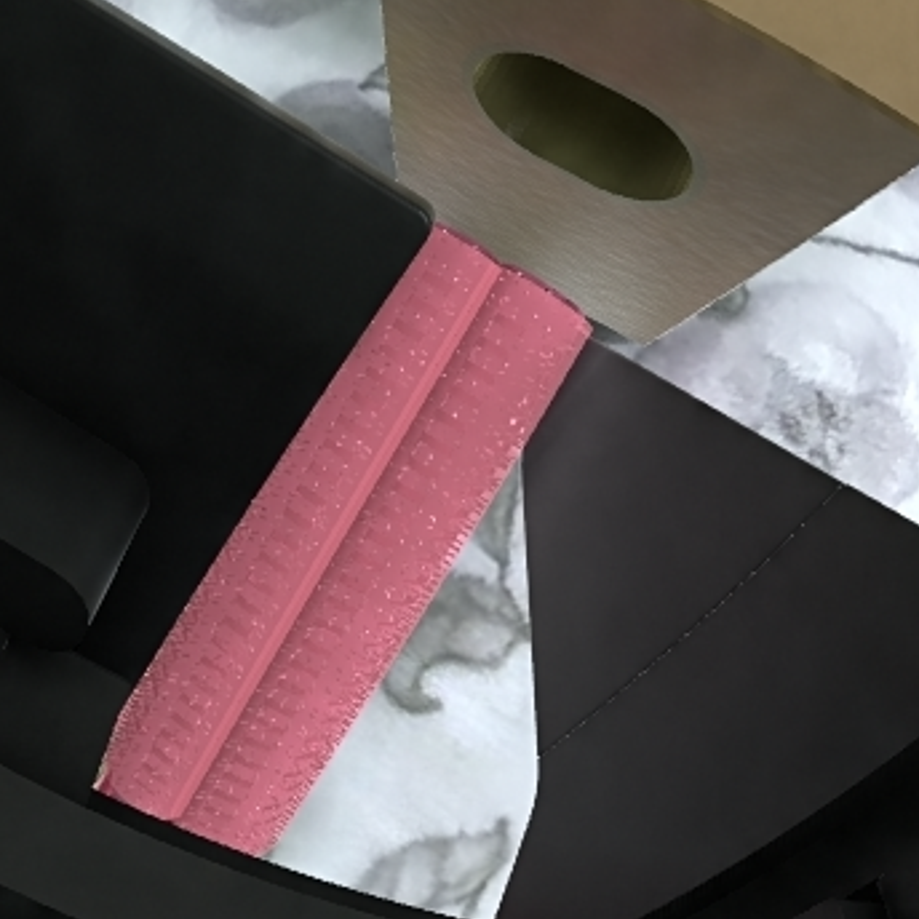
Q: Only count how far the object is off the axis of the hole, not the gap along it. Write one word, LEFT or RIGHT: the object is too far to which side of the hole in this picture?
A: LEFT
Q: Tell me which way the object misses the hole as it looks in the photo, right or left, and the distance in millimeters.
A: Left, 0.7 millimeters
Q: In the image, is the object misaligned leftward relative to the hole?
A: Yes
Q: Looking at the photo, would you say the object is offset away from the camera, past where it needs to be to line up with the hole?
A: Yes
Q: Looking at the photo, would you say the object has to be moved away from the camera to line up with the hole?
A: No
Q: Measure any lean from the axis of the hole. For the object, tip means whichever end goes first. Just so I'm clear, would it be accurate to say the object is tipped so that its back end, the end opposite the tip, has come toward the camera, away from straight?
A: No
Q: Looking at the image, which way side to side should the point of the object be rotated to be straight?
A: Left
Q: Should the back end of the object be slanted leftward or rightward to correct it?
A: It should be slanted rightward.
